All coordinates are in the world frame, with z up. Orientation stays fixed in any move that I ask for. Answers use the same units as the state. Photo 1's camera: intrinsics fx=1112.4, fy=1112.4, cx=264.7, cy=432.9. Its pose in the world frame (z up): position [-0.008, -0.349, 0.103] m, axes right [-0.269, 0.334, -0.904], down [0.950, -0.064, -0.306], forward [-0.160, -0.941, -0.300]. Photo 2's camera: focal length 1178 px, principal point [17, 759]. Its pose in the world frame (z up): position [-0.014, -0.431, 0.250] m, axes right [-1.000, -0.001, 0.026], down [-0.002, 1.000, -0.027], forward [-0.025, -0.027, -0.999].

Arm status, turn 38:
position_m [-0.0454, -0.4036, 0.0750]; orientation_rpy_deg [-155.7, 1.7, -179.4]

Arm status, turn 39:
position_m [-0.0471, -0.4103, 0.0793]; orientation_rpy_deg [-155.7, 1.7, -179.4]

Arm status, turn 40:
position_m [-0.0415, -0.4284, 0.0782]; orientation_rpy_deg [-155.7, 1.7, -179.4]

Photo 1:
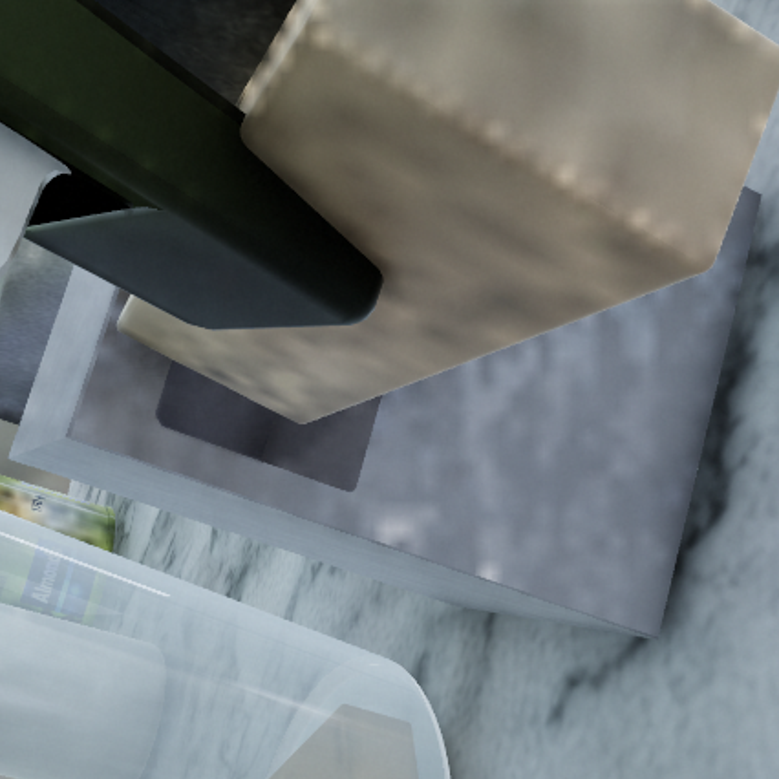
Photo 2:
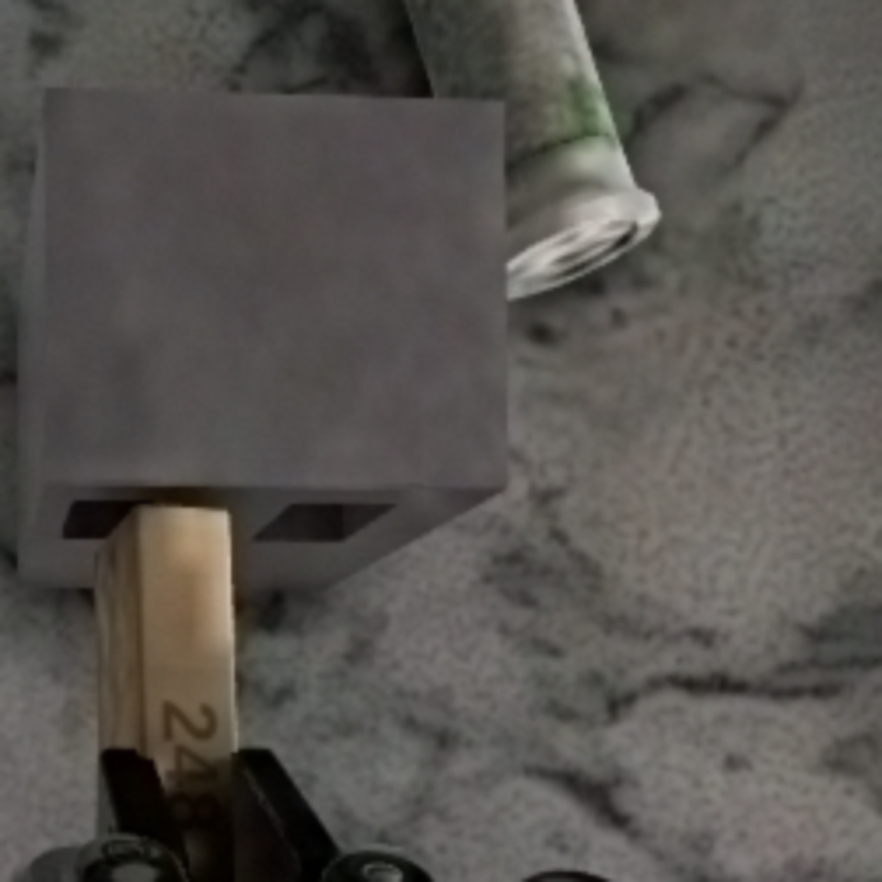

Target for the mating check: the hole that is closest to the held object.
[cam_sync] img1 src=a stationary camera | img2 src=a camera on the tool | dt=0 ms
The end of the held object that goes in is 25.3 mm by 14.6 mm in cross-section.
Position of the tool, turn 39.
[-0.0471, -0.4103, 0.0793]
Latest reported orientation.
[-155.7, 1.7, -179.4]
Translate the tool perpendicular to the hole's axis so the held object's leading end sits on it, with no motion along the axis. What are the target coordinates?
[-0.0360, -0.4284, 0.0700]
